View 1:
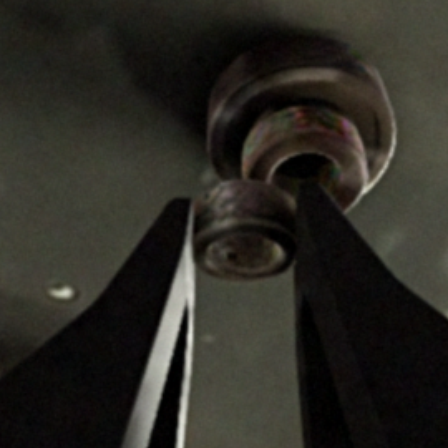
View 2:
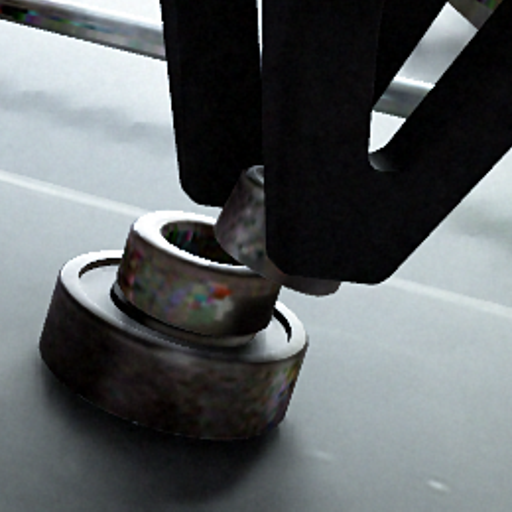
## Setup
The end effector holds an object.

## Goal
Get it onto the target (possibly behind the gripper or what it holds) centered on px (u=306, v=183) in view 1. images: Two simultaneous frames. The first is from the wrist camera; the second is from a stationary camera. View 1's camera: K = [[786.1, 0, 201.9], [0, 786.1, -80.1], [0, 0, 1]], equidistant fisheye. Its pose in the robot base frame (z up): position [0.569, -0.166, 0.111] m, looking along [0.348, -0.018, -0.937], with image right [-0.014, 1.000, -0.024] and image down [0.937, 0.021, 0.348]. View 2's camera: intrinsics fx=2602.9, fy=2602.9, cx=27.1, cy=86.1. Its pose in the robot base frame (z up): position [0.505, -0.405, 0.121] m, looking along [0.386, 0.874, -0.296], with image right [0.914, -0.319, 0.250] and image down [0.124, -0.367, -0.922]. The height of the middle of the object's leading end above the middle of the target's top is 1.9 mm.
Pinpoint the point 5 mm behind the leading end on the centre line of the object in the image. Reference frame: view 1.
[244, 235]
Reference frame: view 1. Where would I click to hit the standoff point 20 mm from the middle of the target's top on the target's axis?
[318, 278]
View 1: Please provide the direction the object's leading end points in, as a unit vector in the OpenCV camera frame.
[0.04, -0.53, 0.85]
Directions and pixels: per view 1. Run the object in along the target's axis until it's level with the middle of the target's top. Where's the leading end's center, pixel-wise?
[243, 200]
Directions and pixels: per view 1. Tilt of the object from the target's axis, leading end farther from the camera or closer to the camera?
closer
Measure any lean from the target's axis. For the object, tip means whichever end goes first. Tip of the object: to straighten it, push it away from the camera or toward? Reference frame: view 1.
Away
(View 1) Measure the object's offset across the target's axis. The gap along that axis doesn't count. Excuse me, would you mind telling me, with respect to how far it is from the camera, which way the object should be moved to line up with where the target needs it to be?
Nearer the camera
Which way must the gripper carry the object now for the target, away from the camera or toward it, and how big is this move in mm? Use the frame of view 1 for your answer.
Toward the camera, 2.3 mm.
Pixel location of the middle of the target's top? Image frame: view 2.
[209, 242]
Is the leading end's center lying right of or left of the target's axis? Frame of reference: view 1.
left
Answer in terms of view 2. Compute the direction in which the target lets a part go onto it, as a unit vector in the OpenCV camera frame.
[-0.25, 0.92, 0.30]
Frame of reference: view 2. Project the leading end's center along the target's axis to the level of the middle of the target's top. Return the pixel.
[267, 279]
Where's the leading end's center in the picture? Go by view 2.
[272, 264]
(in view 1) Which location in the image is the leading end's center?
[244, 209]
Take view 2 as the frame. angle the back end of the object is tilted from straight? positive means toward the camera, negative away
-5°
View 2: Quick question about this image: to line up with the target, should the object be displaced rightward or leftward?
It should be displaced leftward.
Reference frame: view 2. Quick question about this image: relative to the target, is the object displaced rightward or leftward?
It's displaced rightward.
